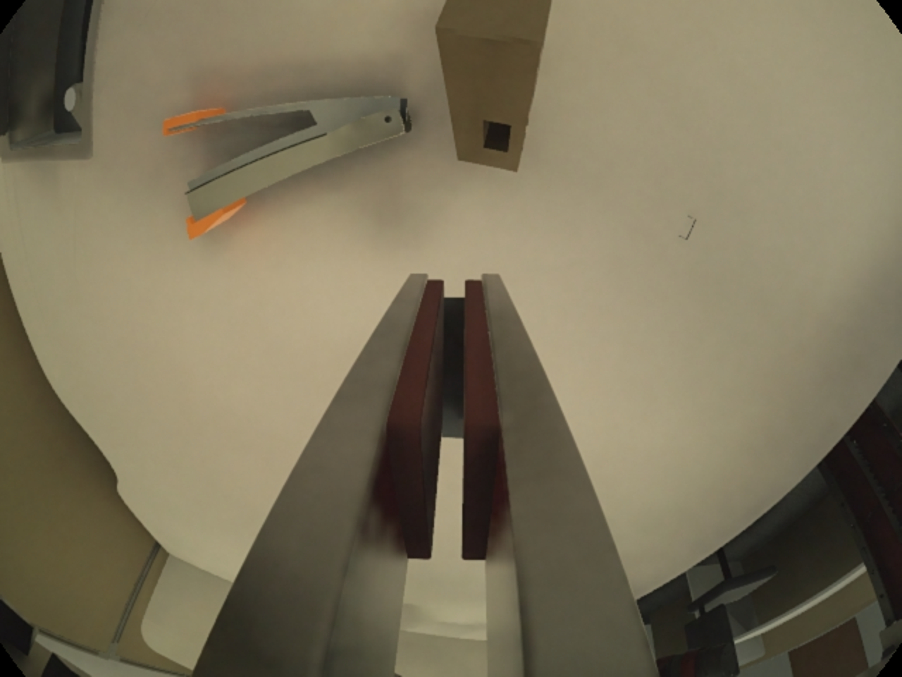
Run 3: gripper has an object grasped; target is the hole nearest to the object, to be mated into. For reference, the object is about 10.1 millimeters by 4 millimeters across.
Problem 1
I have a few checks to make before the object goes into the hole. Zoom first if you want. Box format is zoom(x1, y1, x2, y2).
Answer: zoom(160, 10, 680, 530)
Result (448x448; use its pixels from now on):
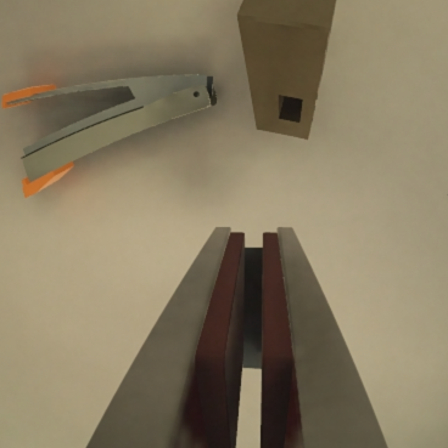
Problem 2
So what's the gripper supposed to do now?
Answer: Swing the object's back end 13° left, pivoting on its leading end. Twist it 4° clockwise, as seen from its back end. Move the object 4.7 mm to the near side. Then slide it straight in.
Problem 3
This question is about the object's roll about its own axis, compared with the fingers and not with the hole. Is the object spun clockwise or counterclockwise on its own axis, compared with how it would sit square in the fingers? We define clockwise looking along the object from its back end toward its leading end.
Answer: Counterclockwise
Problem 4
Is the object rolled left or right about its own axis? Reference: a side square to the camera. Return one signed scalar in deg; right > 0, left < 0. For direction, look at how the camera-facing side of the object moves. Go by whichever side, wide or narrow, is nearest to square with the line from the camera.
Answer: -8
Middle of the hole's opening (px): (289, 109)
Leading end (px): (256, 248)
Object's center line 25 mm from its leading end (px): (255, 357)
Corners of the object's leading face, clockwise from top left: (243, 247), (262, 247), (267, 249), (251, 249)
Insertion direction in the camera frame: [0.23, -0.97, -0.04]
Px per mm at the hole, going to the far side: 2.1
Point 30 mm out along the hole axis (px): (259, 234)
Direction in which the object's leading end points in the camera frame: [0.01, -1.00, -0.06]
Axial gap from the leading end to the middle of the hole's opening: 32.7 mm
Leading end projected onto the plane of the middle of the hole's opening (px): (288, 118)
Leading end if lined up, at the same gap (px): (256, 246)
